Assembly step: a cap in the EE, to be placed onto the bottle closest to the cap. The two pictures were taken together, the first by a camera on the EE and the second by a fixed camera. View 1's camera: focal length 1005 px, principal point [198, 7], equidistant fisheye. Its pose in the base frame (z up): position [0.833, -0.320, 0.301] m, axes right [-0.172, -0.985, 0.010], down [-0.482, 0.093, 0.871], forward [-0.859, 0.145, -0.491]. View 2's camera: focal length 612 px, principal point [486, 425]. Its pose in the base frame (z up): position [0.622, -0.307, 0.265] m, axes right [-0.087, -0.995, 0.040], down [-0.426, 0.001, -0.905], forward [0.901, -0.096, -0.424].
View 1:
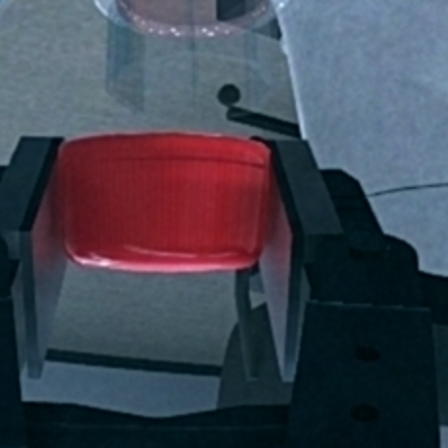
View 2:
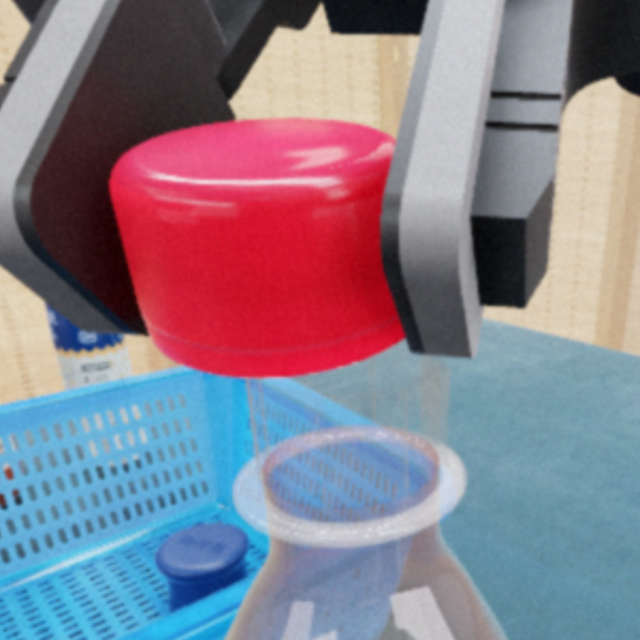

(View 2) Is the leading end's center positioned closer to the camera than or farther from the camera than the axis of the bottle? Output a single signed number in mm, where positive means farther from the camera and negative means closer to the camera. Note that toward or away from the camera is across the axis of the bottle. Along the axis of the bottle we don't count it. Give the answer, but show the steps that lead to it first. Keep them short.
View 2: leading end at [296, 306], bottle at [347, 361]
View 1: leading end at [164, 148], bottle at [193, 90]
Let g be the gap along the axis, d the offset away from view 2's camera, and s the offset to the right in view 2
s ≈ -5.6 mm
In view 2 it looks 6.6 mm out along the axis: 0.94 g + 0.33 d + 0.01 s = 6.6
In view 1 it looks 8.8 mm out along the axis: 0.91 g - 0.39 d - 0.14 s = 8.8
Solving: g = 7.9 mm, d = -2.2 mm
Answer: -2.2

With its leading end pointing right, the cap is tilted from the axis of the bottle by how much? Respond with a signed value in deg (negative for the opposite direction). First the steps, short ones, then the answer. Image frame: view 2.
Leading end at [296, 306]
10 mm back along its center line: [279, 222]
If it were straight, that would be at [288, 217]
The difference has a component of 8.5 px left
At about 9.54 px/mm, that's 8.5 / 9.54 = 0.9 mm
Its tail end leans asin(0.9 / 10) = 5° that way, so its leading end points right
Answer: 5

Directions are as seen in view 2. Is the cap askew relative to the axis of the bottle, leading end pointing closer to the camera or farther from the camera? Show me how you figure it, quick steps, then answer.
If it were straight, the cap would be seen about 76° from end-on
It's seen about 64° from end-on
Its tail end leans 76 - 64 = 12° closer to the camera, so its leading end points farther from the camera
Answer: Farther
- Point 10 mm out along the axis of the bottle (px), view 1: [194, 152]
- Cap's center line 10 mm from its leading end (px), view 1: [163, 214]
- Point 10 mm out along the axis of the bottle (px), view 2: [342, 283]
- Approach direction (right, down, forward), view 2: [-0.04, 0.90, 0.42]
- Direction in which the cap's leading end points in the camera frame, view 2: [-0.01, 0.79, 0.62]
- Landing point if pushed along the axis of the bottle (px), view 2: [302, 369]
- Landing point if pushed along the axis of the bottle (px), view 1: [164, 101]

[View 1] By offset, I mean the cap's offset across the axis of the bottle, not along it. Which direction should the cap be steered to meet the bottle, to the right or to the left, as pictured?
It should be steered to the right.

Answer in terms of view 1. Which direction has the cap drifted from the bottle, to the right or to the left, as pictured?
It has drifted to the left.
